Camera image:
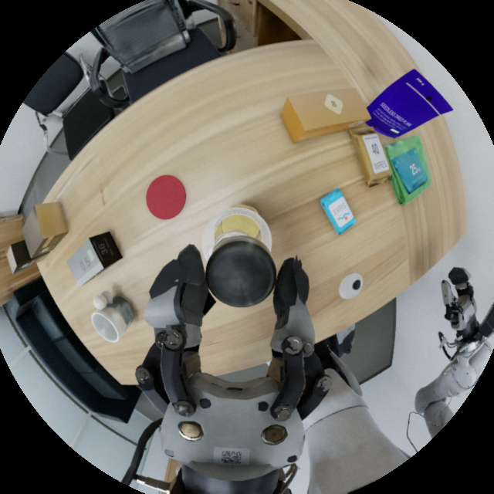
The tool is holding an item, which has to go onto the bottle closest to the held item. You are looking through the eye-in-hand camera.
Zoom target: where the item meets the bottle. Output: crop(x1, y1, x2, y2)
crop(170, 210, 300, 340)
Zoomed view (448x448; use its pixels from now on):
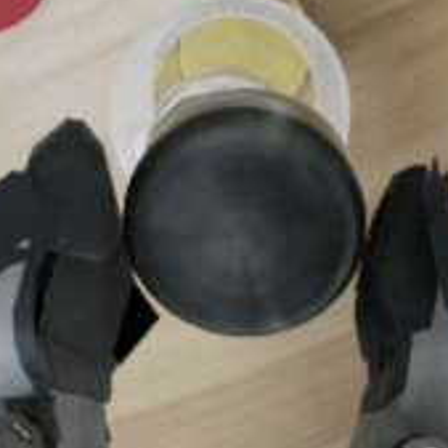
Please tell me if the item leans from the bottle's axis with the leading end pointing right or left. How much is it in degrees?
1° right
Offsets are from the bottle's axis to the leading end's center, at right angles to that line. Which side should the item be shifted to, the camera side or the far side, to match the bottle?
The far side, 1.9 mm.
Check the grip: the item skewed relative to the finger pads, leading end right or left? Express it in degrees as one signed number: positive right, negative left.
1
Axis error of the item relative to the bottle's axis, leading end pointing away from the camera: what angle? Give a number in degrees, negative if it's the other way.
-1
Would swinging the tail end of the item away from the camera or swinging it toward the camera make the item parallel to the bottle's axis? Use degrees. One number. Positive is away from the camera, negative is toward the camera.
-1
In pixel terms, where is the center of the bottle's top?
[221, 170]
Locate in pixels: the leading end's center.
[247, 195]
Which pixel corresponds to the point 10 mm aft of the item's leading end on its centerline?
[245, 216]
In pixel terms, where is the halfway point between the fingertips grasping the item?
[253, 164]
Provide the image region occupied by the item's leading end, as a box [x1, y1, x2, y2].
[139, 86, 357, 292]
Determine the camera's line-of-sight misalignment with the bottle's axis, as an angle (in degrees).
19
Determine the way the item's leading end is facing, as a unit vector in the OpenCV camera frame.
[0.01, -0.26, 0.97]
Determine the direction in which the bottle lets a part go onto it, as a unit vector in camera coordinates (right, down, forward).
[0.00, -0.25, 0.97]
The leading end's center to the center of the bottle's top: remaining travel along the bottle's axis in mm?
18.3 mm
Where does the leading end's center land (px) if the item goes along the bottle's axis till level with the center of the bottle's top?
[249, 165]
